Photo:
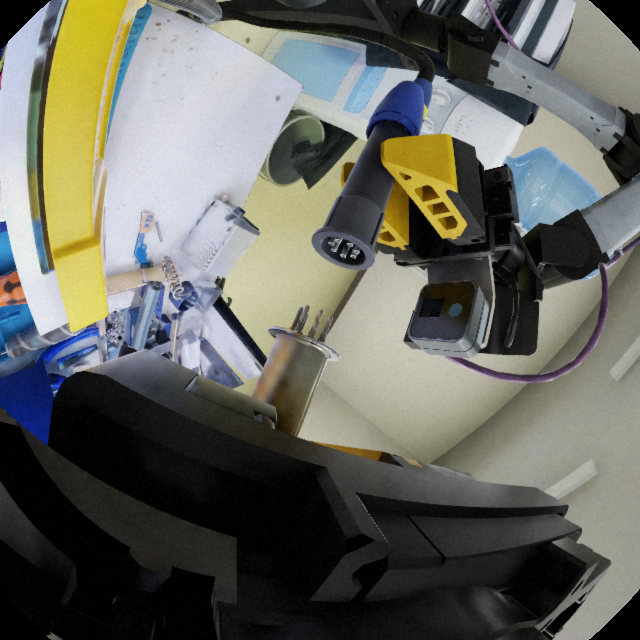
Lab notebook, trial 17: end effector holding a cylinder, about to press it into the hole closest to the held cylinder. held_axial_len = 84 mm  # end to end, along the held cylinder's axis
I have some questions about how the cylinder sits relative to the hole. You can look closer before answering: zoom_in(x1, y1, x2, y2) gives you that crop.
zoom_in(170, 90, 510, 430)
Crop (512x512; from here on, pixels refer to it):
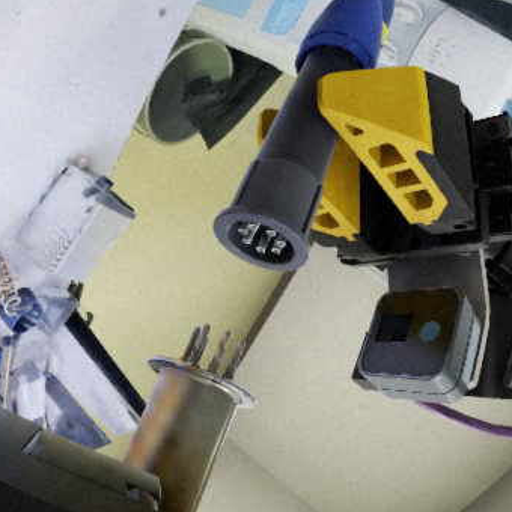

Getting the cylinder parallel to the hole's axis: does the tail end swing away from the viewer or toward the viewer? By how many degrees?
2 degrees away

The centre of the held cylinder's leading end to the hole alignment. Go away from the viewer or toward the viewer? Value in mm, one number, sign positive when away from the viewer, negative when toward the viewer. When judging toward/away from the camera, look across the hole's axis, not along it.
7

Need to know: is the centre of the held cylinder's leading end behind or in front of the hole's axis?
in front

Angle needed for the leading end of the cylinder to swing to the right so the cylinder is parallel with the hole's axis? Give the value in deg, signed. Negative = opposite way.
0
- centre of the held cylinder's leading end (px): [221, 336]
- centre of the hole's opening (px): [259, 244]
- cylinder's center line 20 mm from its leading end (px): [191, 408]
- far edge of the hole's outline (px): [253, 258]
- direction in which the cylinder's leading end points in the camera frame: [0.36, -0.89, 0.28]
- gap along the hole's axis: 32 mm
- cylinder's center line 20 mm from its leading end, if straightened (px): [190, 408]
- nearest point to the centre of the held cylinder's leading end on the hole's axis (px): [218, 342]
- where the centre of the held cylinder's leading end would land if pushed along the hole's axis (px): [264, 233]
